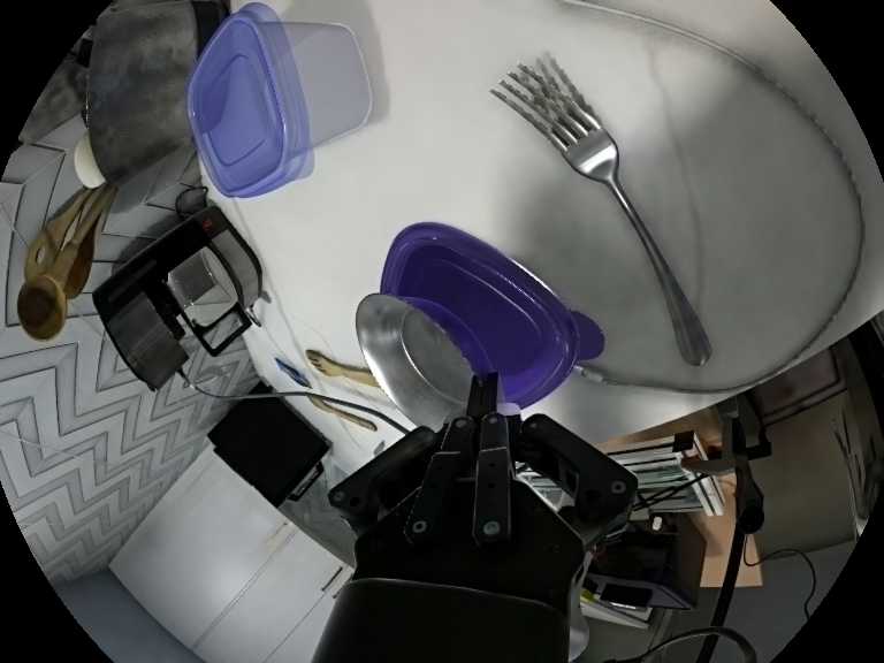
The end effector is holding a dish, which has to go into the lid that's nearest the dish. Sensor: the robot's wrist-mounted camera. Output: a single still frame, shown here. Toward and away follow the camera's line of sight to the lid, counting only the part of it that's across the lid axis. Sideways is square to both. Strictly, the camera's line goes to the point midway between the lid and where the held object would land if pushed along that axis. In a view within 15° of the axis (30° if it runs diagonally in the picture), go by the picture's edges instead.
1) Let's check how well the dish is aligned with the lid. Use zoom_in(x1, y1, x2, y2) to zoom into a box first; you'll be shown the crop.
zoom_in(320, 200, 650, 530)
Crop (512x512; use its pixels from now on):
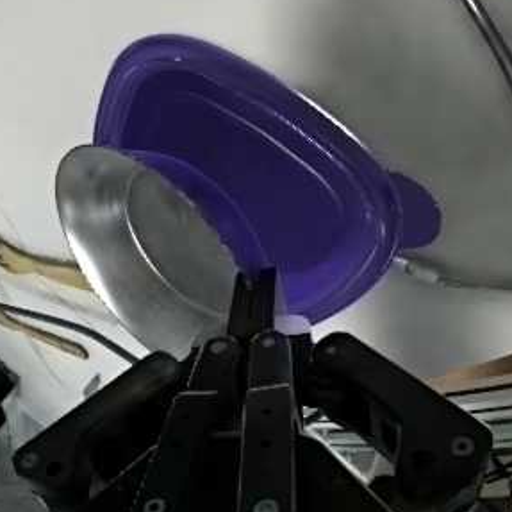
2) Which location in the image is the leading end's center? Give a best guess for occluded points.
(191, 244)
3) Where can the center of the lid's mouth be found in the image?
(214, 216)
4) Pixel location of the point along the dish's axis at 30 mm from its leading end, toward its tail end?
(146, 280)
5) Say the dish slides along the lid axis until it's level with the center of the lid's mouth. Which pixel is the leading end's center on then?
(218, 210)
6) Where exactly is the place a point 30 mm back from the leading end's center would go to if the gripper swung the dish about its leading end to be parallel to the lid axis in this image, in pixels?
(155, 289)
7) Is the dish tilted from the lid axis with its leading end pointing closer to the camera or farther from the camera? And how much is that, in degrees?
0 deg
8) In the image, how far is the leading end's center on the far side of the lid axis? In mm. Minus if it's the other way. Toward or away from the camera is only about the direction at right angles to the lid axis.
-6.4
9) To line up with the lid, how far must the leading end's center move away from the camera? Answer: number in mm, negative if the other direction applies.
6.4
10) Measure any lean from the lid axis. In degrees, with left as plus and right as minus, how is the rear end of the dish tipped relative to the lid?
+11°
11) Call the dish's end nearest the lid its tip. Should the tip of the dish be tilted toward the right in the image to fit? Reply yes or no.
no
